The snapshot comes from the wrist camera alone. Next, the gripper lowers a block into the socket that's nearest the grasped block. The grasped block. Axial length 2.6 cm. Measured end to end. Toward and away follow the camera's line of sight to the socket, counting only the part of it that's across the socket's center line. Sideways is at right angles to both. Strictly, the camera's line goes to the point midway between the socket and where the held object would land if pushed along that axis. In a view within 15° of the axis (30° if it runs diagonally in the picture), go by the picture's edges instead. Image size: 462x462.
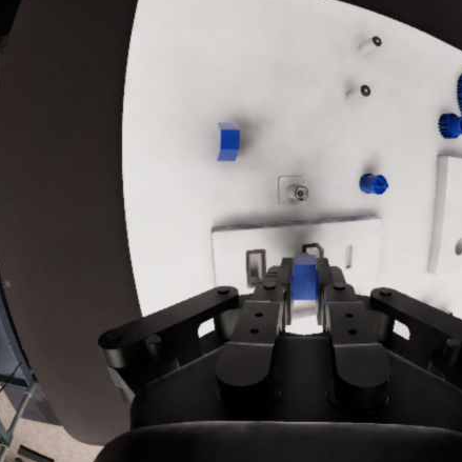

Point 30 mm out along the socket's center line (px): (335, 278)
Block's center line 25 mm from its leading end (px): (304, 282)
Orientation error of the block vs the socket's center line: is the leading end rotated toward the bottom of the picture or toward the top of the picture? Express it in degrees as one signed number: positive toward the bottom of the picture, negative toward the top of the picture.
-15
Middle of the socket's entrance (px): (313, 261)
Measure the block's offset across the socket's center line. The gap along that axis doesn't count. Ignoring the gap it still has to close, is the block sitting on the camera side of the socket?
Yes
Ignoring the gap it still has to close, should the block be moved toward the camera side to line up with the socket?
No
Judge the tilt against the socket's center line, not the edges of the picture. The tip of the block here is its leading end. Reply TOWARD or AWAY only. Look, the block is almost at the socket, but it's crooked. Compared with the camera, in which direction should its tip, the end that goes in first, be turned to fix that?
TOWARD
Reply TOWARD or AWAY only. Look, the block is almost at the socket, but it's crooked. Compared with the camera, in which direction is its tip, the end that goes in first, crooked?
AWAY
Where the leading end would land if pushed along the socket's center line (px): (301, 262)
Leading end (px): (305, 265)
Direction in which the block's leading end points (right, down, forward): [0.03, -0.18, 0.98]
